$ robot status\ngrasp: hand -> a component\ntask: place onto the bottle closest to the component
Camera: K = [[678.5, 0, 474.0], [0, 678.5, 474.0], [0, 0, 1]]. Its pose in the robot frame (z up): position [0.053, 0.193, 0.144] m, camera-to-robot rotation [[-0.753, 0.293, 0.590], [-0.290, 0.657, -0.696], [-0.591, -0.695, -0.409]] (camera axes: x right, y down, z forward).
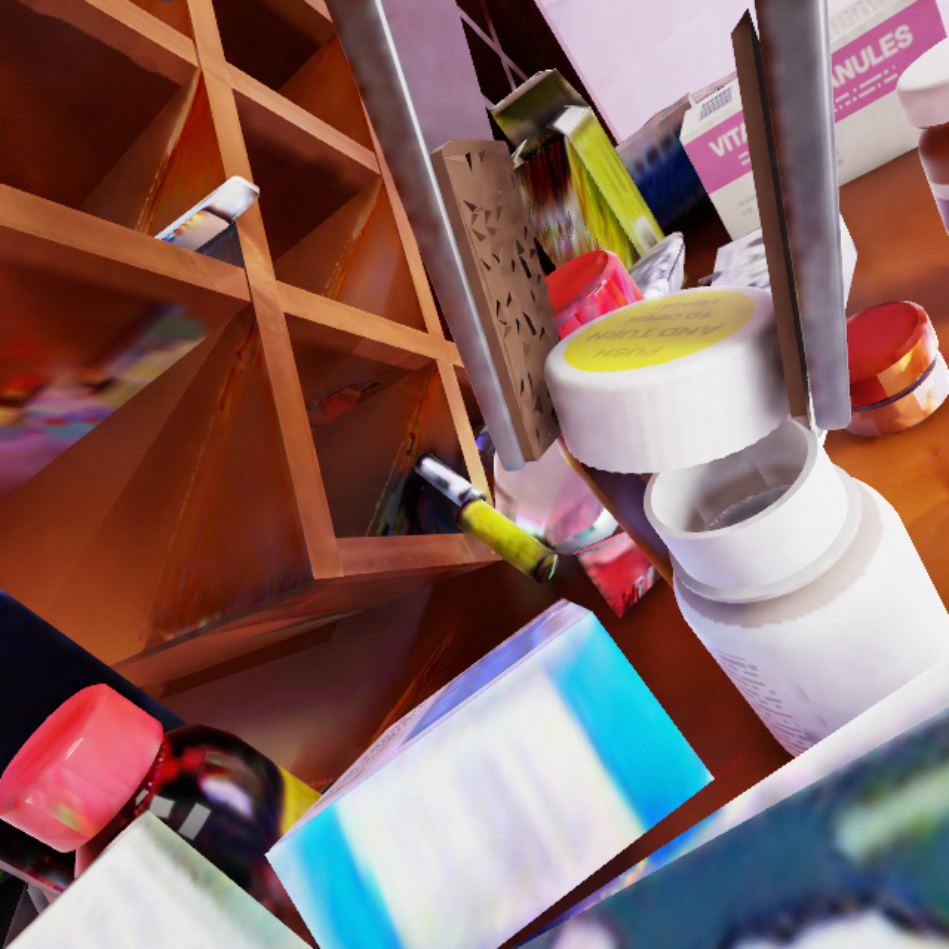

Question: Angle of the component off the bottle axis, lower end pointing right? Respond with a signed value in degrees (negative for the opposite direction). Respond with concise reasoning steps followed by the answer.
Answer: Lower end at [674, 412]
10 mm back along its center line: [661, 357]
If it were straight, that would be at [645, 366]
The difference has a component of 18.5 px right
At about 6.51 px/mm, that's 18.5 / 6.51 = 2.8 mm
Its back end leans asin(2.8 / 10) = 16° that way, so its lower end points left
Answer: -16
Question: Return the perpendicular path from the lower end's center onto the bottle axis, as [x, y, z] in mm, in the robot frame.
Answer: [-1.9, 0.3, 0.0]
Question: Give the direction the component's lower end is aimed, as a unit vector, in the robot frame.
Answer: [0.25, 0.15, -0.96]
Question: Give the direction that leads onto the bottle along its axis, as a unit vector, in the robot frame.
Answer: [0.00, 0.00, -1.00]
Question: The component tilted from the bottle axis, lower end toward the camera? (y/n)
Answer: yes
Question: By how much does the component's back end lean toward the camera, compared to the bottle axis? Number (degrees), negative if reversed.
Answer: -3
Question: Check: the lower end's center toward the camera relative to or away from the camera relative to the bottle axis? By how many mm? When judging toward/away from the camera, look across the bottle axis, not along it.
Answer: away, 1.0 mm
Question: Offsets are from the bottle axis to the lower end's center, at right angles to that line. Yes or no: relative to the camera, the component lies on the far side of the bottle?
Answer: Yes
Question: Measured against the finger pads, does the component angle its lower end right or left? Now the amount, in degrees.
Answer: left, 1°
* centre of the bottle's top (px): [724, 471]
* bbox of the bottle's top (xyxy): [643, 410, 816, 539]
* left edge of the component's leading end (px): [566, 445]
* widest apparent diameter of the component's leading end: 236 px
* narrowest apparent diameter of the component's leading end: 100 px
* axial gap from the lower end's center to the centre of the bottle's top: 14.7 mm
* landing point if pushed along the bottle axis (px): [714, 473]
